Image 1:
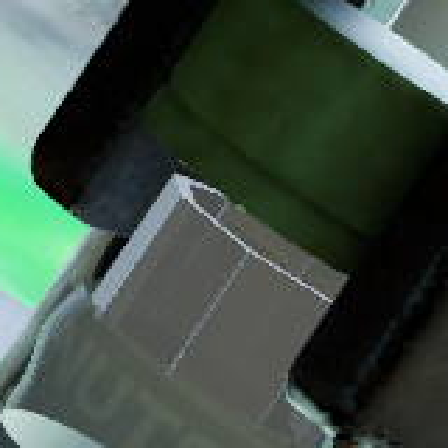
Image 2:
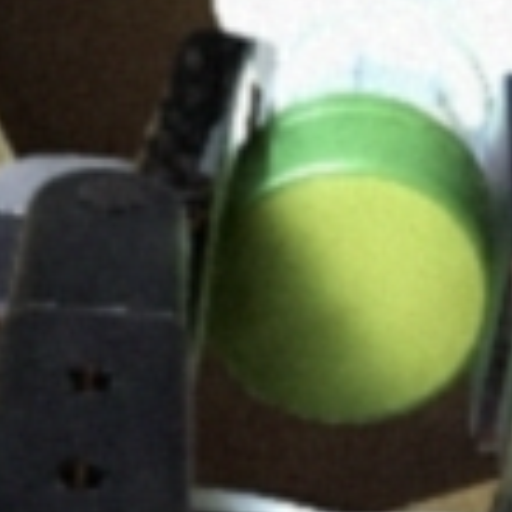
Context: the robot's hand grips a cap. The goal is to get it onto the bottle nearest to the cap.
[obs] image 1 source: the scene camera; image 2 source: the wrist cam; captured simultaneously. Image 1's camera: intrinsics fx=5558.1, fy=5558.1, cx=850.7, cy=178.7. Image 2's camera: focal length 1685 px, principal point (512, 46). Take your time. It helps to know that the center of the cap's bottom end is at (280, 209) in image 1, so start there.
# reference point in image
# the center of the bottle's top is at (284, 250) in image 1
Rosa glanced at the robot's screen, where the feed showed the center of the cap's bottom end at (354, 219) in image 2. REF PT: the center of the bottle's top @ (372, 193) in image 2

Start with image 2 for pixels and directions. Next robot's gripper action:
Shift the cap 1.6 mm right and 1.7 mm closer to the camera. Then push it straight on.
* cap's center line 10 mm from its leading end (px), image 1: (349, 109)
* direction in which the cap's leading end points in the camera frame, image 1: [-0.57, 0.82, 0.07]
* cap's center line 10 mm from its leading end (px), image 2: (350, 267)
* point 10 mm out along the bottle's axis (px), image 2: (368, 239)
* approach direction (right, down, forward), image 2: [-0.04, -0.36, 0.93]
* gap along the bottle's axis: 2.8 mm
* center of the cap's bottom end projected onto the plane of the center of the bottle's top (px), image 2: (355, 206)
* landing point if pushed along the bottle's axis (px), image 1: (261, 237)

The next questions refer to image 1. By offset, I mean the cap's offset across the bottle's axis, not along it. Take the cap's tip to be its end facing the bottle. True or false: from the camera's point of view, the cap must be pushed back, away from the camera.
True
